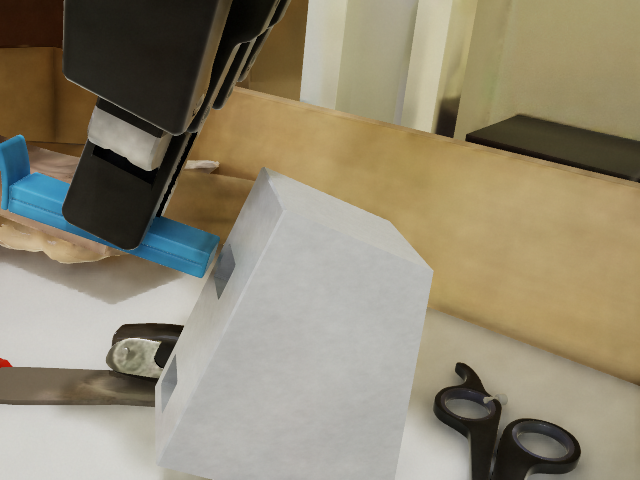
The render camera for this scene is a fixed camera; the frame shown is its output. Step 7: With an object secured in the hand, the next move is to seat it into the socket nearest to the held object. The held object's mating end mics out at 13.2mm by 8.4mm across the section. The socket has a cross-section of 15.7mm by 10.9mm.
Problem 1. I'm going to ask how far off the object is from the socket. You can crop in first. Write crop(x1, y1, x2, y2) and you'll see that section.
crop(110, 180, 260, 330)
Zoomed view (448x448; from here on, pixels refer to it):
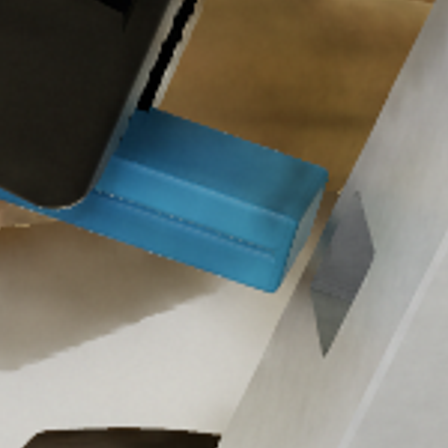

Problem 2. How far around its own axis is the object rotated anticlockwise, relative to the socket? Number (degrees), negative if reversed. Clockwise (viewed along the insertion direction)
-7

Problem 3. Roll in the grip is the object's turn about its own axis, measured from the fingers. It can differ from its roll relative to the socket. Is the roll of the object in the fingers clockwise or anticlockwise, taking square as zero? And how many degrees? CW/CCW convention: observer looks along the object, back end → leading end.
1° anticlockwise

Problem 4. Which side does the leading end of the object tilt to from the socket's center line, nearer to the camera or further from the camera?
Nearer

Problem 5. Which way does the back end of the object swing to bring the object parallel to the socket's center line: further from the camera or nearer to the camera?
Nearer

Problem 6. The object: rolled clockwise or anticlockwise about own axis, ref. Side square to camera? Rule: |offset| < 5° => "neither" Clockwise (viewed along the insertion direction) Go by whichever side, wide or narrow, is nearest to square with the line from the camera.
Clockwise

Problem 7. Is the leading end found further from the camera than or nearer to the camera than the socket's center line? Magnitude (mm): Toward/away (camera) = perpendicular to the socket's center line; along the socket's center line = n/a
6.7 mm further

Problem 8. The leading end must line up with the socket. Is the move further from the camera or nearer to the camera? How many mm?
6.7 mm nearer

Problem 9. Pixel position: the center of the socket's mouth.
(341, 271)

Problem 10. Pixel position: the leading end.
(303, 231)

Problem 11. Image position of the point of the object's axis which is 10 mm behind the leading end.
(201, 194)

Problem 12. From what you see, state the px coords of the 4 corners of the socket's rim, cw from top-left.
(357, 186), (376, 255), (323, 361), (309, 285)

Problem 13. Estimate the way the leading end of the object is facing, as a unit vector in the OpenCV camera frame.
[0.94, 0.34, 0.05]

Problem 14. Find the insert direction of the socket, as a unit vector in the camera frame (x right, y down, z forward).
[0.87, 0.35, 0.36]

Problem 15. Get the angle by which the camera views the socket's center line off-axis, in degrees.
76

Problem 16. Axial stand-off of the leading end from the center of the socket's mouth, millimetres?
2.9 mm

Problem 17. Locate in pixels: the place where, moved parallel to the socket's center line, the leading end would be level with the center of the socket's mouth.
(332, 242)

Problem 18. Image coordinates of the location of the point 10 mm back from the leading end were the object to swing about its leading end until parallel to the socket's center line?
(202, 193)

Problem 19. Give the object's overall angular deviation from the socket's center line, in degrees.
18
